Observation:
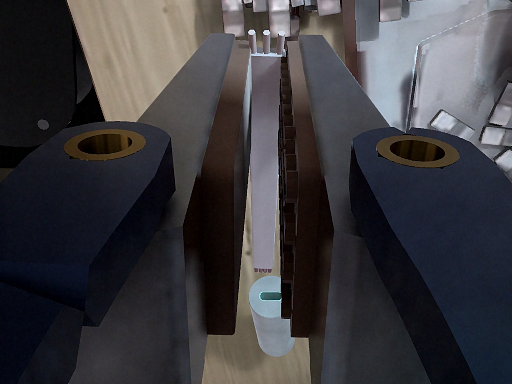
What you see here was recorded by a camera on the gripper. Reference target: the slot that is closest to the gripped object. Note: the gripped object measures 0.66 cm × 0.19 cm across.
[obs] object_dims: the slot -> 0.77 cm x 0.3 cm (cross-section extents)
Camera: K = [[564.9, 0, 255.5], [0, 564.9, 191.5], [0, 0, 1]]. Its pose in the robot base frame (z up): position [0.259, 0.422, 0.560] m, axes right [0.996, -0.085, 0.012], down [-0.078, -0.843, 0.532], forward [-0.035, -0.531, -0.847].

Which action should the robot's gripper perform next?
Tilt the gripped object's tail end 3° left and 3° away from the camera, pivoting on its leading end. Move the gripped object 1.5 mm right and 2.5 mm towards the camera. Then push it straight in.
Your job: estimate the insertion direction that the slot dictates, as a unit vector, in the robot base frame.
[0.00, -0.89, -0.45]
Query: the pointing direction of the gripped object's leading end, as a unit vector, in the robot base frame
[-0.06, -0.86, -0.50]
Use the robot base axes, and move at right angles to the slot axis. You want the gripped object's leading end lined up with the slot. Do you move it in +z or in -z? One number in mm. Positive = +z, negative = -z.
2.1
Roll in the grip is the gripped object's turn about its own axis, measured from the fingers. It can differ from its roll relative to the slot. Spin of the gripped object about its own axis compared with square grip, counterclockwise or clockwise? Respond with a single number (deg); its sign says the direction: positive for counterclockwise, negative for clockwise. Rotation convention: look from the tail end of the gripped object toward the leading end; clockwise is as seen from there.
-1
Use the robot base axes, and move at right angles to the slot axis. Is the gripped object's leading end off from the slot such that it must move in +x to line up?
yes
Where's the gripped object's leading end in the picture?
(262, 270)
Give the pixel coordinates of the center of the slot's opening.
(270, 296)
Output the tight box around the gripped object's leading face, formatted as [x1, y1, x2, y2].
[254, 268, 271, 272]
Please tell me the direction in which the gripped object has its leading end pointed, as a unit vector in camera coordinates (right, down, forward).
[0.01, 0.47, 0.88]
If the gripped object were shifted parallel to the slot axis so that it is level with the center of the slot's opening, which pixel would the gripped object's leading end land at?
(265, 290)
